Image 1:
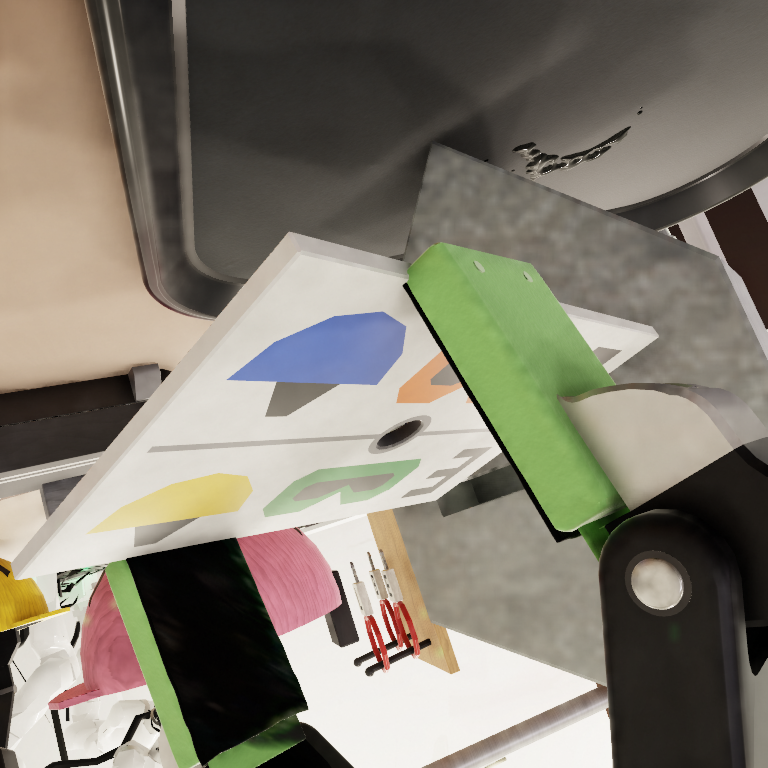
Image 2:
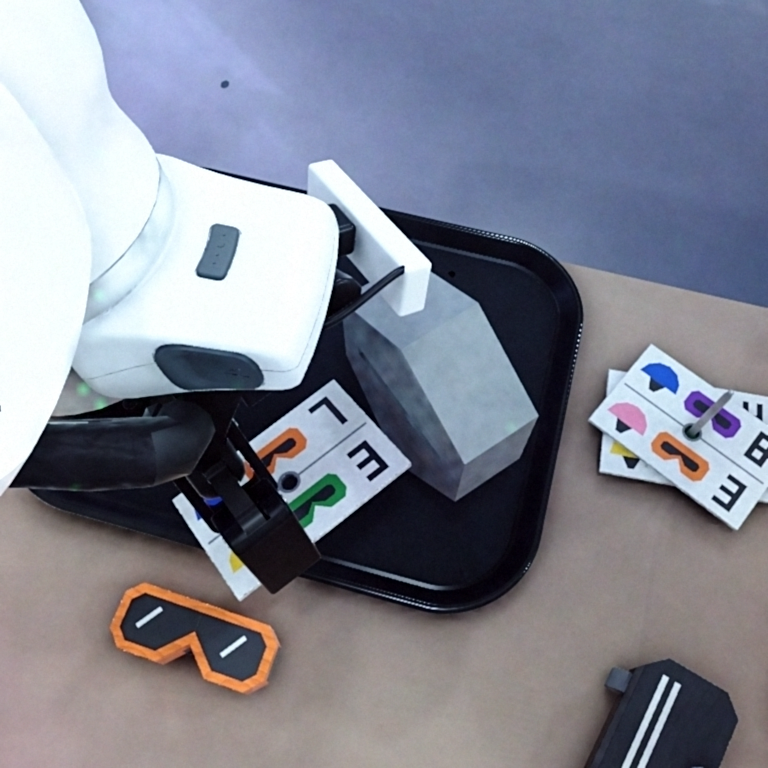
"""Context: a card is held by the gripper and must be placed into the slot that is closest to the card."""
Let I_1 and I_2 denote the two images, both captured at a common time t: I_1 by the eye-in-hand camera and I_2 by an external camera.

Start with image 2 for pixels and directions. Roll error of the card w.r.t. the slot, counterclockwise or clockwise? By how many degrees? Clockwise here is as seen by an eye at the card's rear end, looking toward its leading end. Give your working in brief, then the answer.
Across its leading end, its midline runs from [334, 380] to [411, 463]
Matched to the slot, that would run from [331, 374] to [412, 469]
So it's rolled about 13° counterclockwise
=> counterclockwise, 13°
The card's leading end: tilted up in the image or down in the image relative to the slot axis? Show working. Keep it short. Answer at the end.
Leading end at [371, 420]
50 mm back along its center line: [297, 477]
If it were straight, that would be at [292, 469]
The difference has a component of 8.9 px down in the image
At about 1.89 px/mm, that's 8.9 / 1.89 = 4.7 mm
Its rear end leans asin(4.7 / 50) = 5° that way, so its leading end points up in the image
=> up
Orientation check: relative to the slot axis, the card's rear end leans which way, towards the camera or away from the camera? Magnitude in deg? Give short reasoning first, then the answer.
If it were straight, the card would be seen about 79° from end-on
It's seen about 81° from end-on
Its rear end leans 81 - 79 = 2° away from the camera, so its leading end points towards the camera
=> away, 2°
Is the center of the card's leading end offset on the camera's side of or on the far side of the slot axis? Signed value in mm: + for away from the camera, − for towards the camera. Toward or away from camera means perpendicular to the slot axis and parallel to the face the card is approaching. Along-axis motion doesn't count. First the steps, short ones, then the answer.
Image 2: leading end at [371, 420], slot at [398, 403]
Image 1: leading end at [533, 422], slot at [557, 460]
Let g be the gap along the axis, d the offset away from image 2's camera, and s the offset downward in image 2
s ≈ 0.1 mm
In image 2 it looks 17.4 mm out along the axis: 0.97 g + 0.23 d = 17.4
In image 1 it looks -10.7 mm across the axis (down is positive): -0.96 d - 0.28 s = -10.7
Solving: g = 15.3 mm, d = 11.1 mm
=> 11.1
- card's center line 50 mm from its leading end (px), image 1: [412, 427]
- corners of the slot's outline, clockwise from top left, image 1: [433, 490], [697, 391], [712, 424], [442, 517]
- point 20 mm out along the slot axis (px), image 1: [529, 469]
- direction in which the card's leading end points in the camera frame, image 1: [0.62, 0.02, 0.78]
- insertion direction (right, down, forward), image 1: [0.54, -0.01, 0.84]
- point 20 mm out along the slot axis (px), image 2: [366, 423]
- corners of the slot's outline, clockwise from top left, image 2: [358, 346], [440, 457], [439, 462], [358, 353]
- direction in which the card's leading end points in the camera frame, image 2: [0.78, -0.59, 0.19]
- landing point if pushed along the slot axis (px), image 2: [394, 406]
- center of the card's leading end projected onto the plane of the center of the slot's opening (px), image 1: [554, 418]
